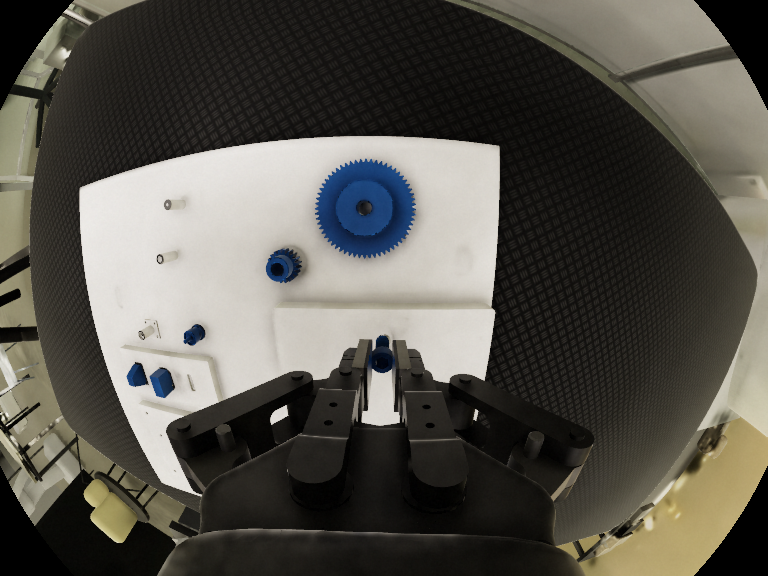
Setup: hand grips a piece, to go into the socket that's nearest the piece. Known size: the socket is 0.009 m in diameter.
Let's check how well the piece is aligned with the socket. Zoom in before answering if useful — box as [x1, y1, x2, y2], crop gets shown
[340, 310, 440, 410]
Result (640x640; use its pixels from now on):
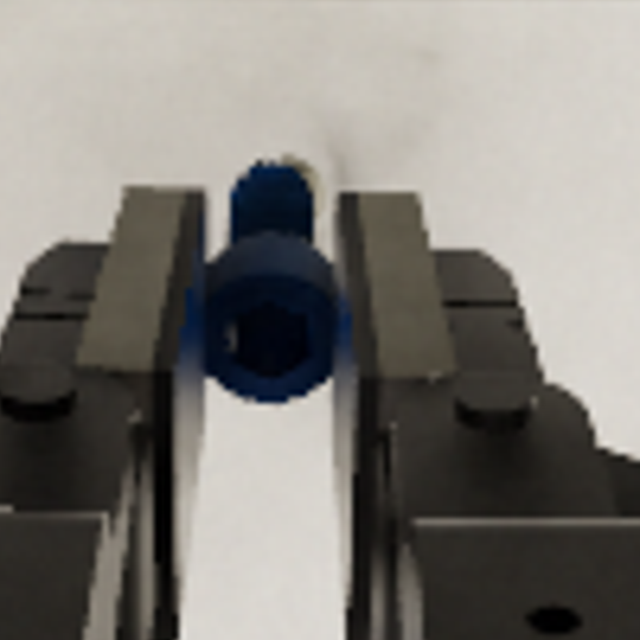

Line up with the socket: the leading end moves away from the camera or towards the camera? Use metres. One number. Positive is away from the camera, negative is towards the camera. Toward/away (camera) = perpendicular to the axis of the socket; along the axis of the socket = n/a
0.0068

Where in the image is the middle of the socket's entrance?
x=281, y=196

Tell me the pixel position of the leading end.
x=271, y=198

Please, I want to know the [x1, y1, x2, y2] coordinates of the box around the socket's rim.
[238, 156, 324, 235]

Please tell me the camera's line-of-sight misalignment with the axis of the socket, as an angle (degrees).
24

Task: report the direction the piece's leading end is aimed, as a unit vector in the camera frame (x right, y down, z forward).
[0.00, -0.25, 0.97]

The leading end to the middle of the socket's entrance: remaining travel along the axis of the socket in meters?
0.0153 m

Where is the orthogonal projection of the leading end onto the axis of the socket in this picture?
x=284, y=262

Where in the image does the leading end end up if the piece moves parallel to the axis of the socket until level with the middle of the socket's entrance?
x=268, y=136
